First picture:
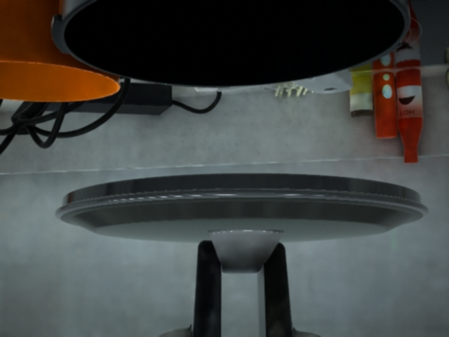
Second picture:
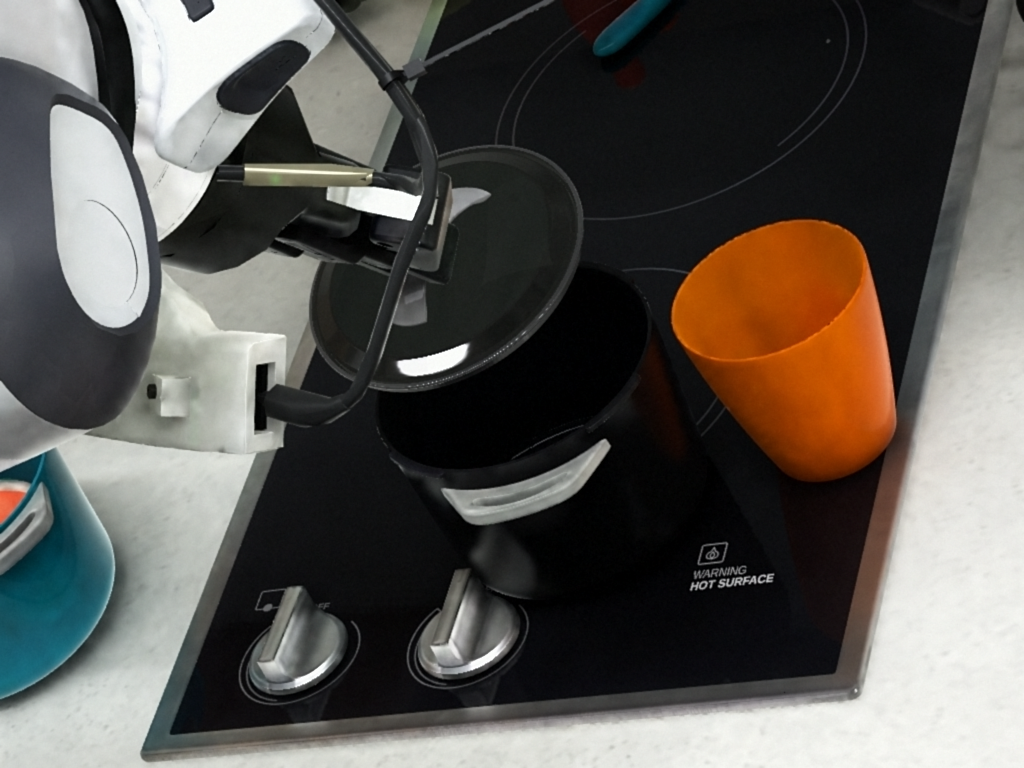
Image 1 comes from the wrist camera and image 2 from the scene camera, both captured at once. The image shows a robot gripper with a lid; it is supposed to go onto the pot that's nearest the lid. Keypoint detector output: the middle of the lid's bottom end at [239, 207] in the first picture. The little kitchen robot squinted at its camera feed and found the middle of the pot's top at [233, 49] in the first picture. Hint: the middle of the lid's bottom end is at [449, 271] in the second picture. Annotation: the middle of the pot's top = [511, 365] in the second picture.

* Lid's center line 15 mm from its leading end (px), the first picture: [239, 254]
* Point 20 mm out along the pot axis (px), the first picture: [234, 106]
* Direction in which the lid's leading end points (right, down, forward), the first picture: [0.00, -0.98, 0.22]
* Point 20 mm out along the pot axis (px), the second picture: [492, 327]
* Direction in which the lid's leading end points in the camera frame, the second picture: [0.42, 0.58, 0.70]
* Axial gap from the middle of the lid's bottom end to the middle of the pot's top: 54.5 mm
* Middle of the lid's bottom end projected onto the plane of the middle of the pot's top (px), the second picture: [503, 376]
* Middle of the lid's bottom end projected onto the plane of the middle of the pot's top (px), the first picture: [234, 43]
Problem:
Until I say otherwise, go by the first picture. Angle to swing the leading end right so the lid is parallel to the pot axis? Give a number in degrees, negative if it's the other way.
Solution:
-1
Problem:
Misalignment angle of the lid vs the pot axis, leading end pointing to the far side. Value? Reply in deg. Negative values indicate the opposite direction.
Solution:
+10
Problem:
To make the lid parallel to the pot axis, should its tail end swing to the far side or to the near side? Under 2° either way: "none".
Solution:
Far side
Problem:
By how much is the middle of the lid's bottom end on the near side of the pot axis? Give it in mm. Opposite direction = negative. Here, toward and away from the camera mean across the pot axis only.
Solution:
+6.1
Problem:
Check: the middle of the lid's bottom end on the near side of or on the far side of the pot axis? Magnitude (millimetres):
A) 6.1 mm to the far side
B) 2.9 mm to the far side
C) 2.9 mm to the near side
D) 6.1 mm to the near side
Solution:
D
